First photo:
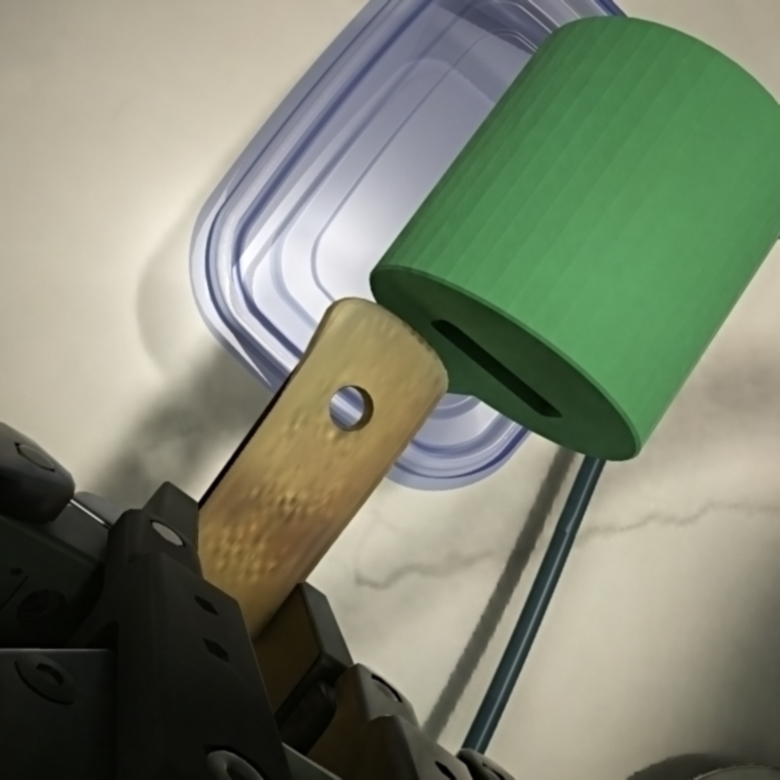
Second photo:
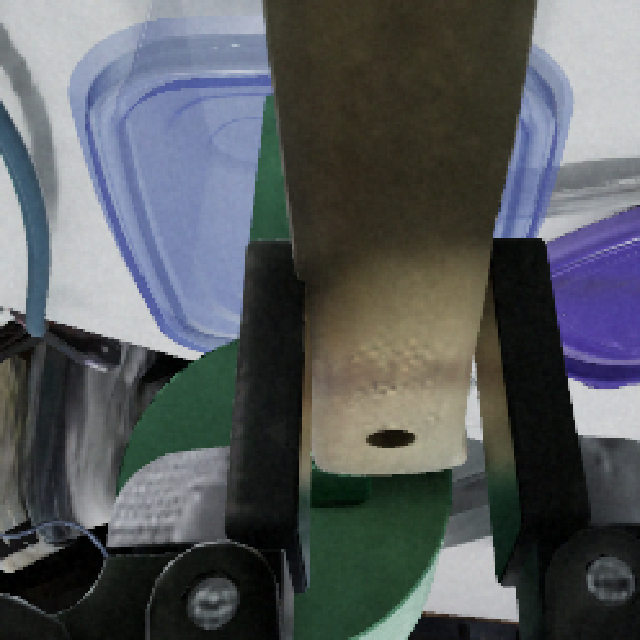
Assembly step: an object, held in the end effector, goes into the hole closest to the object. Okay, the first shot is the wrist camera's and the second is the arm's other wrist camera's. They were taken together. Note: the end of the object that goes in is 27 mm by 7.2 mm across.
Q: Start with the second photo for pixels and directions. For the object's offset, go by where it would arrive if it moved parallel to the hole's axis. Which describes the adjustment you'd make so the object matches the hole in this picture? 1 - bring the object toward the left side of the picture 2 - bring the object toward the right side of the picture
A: 1
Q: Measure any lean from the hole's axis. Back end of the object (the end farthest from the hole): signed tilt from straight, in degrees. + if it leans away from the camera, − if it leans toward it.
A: 3°
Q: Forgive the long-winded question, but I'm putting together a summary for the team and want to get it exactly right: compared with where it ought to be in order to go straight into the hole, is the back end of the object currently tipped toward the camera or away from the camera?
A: Away
